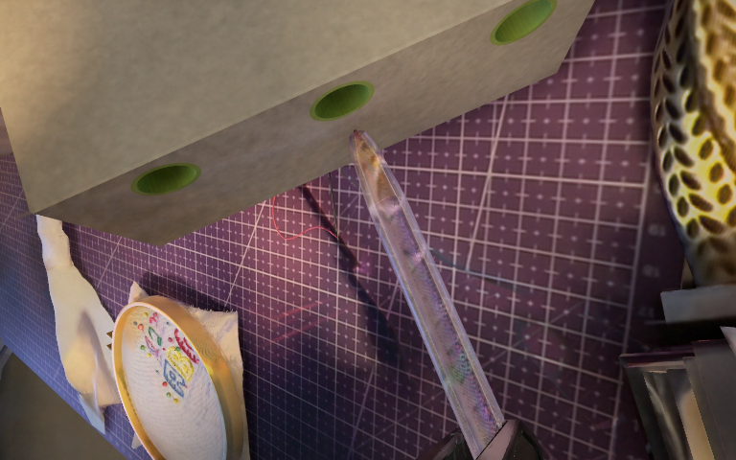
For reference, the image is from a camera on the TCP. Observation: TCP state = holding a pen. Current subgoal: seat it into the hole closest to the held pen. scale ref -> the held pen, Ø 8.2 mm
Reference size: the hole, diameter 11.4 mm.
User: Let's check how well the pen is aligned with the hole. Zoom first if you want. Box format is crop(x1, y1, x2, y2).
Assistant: crop(220, 20, 450, 250)
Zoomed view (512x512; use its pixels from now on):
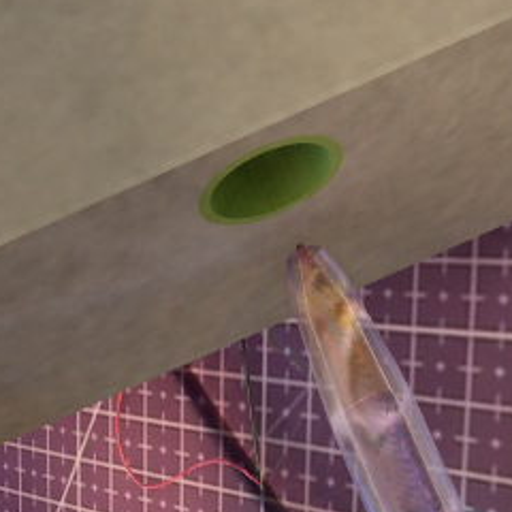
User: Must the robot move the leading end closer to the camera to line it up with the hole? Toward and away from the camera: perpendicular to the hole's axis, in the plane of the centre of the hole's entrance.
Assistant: yes
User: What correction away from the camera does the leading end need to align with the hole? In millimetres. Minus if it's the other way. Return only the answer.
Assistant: -10.0
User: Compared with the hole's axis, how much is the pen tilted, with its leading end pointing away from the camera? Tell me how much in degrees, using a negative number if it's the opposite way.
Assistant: 0
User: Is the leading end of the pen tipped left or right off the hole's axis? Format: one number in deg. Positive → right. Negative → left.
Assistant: 0
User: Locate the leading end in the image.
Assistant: (299, 244)
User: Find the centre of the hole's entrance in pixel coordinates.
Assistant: (271, 182)
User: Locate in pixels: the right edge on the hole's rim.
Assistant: (331, 155)
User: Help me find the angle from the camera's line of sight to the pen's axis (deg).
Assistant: 68 deg
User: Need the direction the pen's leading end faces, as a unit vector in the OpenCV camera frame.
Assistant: [-0.38, -0.90, 0.19]
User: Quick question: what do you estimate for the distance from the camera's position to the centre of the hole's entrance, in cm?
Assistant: 10.3 cm
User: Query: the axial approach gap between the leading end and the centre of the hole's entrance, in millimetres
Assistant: 2.3 mm
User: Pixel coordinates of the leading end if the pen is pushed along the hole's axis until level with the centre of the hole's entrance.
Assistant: (290, 224)
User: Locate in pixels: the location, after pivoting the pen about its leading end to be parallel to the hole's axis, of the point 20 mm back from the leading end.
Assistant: (381, 432)
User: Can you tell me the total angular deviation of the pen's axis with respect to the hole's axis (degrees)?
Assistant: 0 deg
